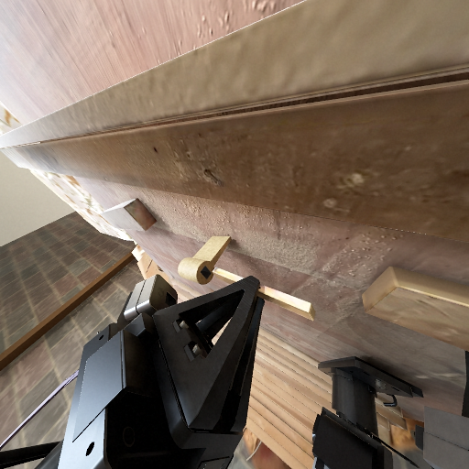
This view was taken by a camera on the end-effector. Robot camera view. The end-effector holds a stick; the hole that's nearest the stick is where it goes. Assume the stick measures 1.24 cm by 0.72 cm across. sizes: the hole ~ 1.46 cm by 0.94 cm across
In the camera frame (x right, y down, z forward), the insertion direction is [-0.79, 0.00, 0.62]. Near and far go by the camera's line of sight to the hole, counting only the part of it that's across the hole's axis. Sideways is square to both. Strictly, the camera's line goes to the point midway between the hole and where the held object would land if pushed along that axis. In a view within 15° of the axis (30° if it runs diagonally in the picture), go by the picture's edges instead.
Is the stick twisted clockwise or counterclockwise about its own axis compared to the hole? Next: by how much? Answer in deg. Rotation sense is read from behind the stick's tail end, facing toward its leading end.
Can't tell exactly from this view: somewhere between 8° clockwise and 24° counterclockwise. A closer look or another angle would help.
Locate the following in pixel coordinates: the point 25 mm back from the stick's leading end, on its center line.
(231, 279)
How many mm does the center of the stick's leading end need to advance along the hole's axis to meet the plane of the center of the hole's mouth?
14.1 mm
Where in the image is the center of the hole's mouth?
(206, 272)
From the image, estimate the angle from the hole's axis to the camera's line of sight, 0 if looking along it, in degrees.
43°
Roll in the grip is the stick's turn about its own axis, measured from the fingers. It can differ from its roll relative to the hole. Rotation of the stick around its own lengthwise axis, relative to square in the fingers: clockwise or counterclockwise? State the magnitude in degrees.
Unclear from this view: probably between 17° clockwise and 14° counterclockwise. A closer look or another angle would help.
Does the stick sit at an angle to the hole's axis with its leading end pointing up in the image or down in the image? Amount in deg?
up, 6°
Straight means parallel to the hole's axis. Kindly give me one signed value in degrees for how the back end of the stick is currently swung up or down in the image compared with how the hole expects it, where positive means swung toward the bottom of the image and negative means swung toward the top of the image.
+6°
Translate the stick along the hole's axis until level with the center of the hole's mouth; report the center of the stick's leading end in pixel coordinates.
(207, 270)
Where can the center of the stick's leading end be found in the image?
(215, 272)
